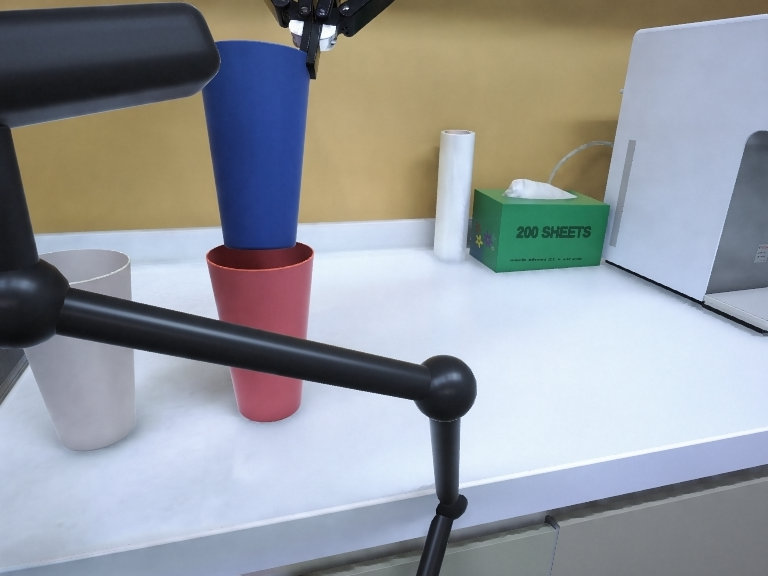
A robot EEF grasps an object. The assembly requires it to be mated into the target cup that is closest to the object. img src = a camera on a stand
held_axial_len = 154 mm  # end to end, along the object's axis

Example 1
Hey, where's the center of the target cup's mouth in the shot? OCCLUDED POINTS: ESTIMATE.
(261, 253)
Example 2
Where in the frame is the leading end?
(260, 246)
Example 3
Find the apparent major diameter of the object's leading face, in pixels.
70
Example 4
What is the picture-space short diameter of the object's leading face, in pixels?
6
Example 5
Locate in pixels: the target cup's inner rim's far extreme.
(260, 239)
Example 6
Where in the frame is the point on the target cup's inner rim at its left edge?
(207, 255)
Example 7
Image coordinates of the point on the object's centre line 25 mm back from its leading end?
(259, 217)
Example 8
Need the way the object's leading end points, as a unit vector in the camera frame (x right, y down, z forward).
[-0.01, 0.99, 0.17]
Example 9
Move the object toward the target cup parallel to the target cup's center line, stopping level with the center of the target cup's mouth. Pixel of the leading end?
(261, 253)
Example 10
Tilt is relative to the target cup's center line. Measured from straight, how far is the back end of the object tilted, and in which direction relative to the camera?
11°, away from the camera
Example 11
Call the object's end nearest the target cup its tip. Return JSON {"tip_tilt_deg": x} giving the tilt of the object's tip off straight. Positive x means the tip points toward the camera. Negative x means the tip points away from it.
{"tip_tilt_deg": 11}
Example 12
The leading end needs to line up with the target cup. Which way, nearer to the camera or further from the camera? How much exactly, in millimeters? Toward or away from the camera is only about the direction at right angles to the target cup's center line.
Can't tell exactly from this view: probably between 3.0 mm nearer and 10.0 mm further. I'd look again from closer, or from another side.
